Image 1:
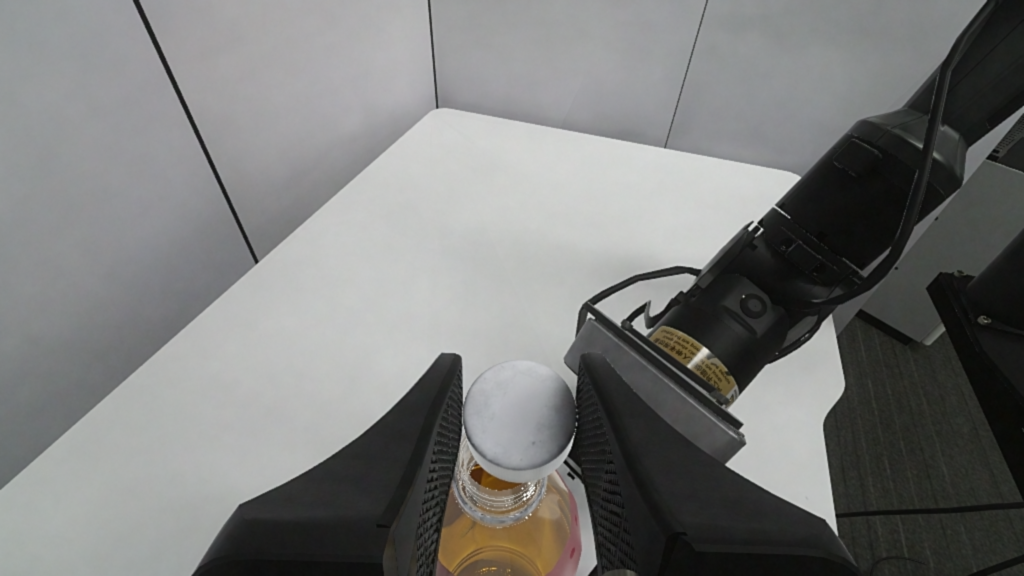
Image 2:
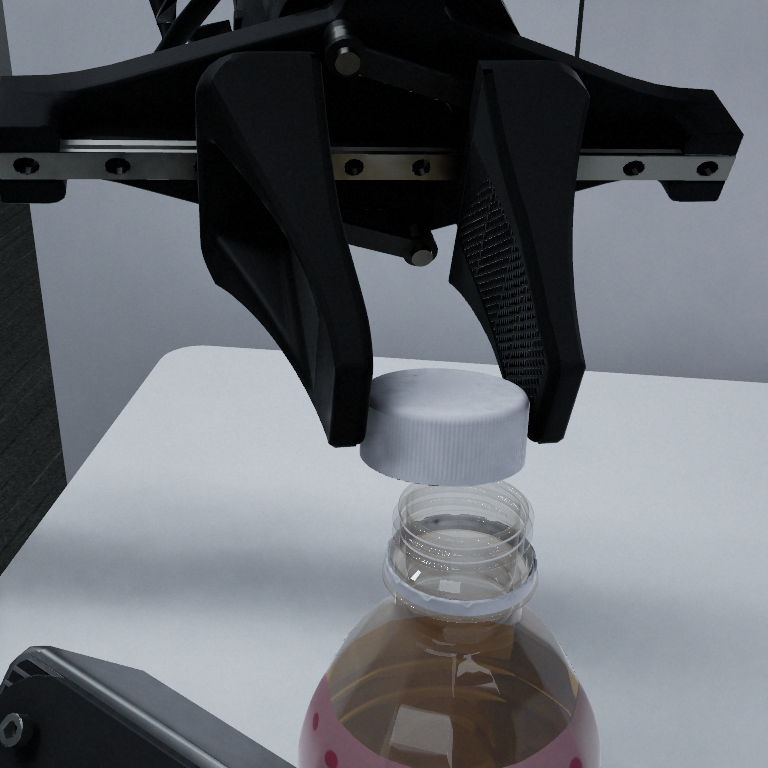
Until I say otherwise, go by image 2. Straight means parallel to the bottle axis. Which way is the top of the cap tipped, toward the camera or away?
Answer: away
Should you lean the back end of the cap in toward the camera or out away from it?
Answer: toward
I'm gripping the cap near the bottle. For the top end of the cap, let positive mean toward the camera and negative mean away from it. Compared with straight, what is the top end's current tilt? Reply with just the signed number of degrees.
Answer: -10
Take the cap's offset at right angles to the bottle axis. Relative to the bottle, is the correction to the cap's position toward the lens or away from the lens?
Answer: Away from the lens
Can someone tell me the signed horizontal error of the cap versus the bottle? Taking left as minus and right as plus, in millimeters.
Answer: -5 mm
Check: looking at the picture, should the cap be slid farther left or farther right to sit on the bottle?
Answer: Farther right
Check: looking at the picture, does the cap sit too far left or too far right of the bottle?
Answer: Too far left
